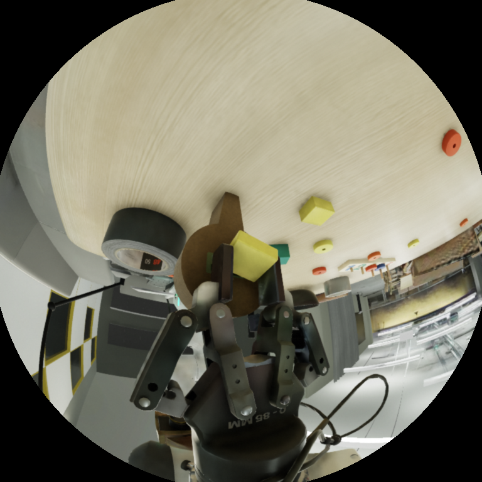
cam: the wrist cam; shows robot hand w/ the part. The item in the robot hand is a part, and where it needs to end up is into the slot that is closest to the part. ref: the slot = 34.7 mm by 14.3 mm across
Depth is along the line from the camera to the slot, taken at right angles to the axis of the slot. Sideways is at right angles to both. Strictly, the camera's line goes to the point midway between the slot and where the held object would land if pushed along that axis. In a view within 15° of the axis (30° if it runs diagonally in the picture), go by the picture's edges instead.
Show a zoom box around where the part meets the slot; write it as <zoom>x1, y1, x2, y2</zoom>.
<zoom>180, 210, 280, 310</zoom>
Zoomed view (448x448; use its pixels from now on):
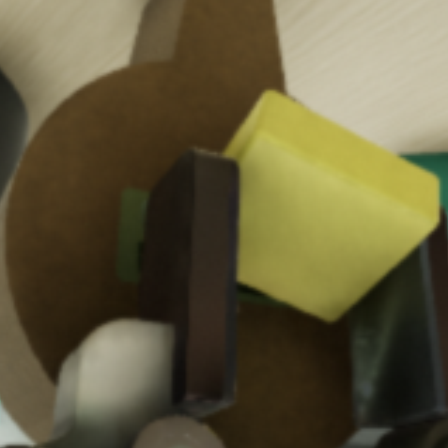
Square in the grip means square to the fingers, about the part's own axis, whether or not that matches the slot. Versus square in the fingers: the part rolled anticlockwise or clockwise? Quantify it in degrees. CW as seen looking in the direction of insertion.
18° clockwise
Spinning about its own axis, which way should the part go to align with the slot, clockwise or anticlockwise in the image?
It should go anticlockwise.
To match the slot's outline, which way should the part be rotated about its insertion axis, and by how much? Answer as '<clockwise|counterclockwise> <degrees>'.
counterclockwise 19
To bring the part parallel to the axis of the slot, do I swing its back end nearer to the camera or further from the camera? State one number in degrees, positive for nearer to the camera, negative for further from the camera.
8
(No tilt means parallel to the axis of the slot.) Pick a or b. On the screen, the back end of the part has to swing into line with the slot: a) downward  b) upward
a
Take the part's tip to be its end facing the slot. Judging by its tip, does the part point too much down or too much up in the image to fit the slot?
down
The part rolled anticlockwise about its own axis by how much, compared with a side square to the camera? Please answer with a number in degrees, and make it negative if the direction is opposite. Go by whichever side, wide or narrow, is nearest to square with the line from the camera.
21
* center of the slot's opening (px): (230, 253)
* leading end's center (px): (259, 267)
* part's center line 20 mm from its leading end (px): (315, 201)
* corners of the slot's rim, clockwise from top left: (142, 198), (310, 233), (313, 303), (137, 274)
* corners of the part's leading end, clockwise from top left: (186, 206), (339, 279), (332, 326), (170, 252)
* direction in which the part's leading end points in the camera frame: [-0.46, 0.63, 0.63]
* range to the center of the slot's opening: 14.0 cm
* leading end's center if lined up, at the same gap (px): (242, 244)
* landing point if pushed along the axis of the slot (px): (246, 275)
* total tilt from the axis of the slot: 13°
